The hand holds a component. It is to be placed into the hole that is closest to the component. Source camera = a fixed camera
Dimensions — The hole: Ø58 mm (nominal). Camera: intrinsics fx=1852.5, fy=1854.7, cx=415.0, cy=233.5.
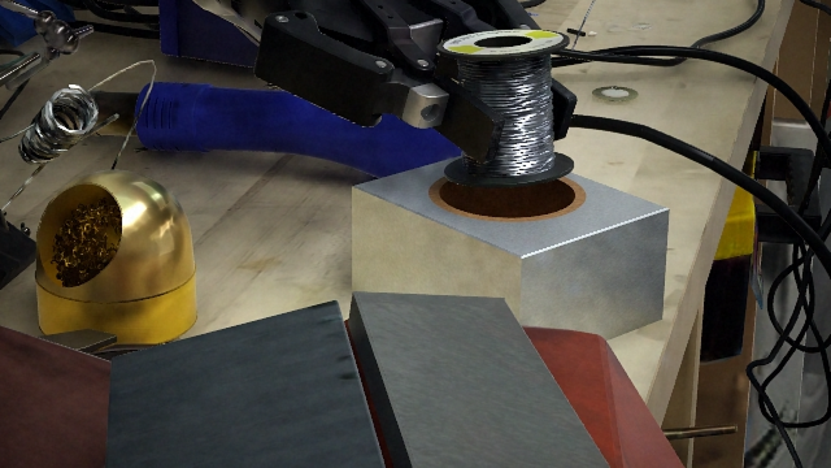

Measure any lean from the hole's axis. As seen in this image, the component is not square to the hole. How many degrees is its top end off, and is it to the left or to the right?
5 degrees, to the left

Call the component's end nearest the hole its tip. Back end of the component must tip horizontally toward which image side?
Right

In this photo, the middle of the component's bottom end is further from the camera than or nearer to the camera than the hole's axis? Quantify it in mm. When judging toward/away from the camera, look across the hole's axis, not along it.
0.6 mm nearer

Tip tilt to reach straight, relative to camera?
4° away from the camera.

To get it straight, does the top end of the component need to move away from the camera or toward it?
Toward
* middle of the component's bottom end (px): (509, 170)
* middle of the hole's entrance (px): (507, 193)
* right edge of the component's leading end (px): (574, 166)
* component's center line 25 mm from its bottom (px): (505, 112)
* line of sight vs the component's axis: 75 degrees
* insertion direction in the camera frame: [-0.01, 0.93, 0.37]
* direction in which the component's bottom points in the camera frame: [0.07, 0.95, 0.29]

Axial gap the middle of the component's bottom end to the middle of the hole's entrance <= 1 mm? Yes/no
no
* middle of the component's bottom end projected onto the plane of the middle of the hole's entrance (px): (508, 193)
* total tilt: 7 degrees
